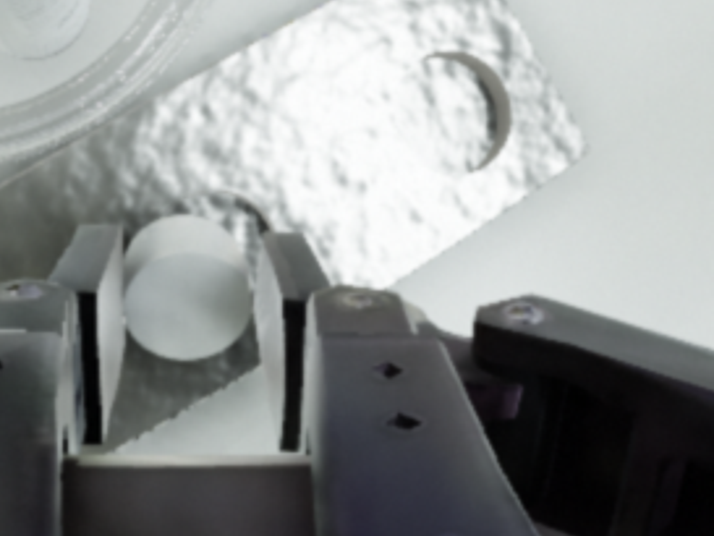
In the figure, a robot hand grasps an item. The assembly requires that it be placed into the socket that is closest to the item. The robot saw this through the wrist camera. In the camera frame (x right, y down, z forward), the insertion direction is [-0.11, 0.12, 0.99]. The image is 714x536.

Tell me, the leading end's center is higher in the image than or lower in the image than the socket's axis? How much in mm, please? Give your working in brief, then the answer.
Leading end at (182, 266), socket at (214, 257)
Gap along the axis ≈ 13.2 mm
Pushed straight in, it lands at (180, 264)
Its miss has a component of 7.7 px toward the bottom of the picture
Scale that way ≈ 5.23 px/mm
Offset = 7.7 / 5.23 = 1.5 mm
=> Lower, 1.5 mm

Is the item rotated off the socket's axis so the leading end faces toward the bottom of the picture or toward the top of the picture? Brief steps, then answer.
Leading end at (182, 266)
10 mm back along its center line: (186, 297)
If it were straight, that would be at (183, 268)
The difference has a component of 28.8 px toward the bottom of the picture
At about 6.08 px/mm, that's 28.8 / 6.08 = 4.7 mm
Its back end leans asin(4.7 / 10) = 28° that way, so its leading end points toward the top of the picture
=> Up
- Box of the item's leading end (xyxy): [123, 214, 241, 315]
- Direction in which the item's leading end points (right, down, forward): [-0.14, -0.36, 0.92]
